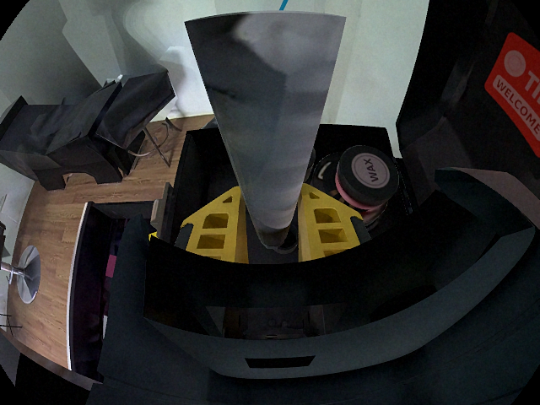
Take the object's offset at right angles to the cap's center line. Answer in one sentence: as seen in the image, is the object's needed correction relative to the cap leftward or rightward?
Its needed correction is rightward.
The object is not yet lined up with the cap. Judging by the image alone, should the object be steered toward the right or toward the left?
Toward the right
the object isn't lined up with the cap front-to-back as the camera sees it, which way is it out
forward, toward the camera
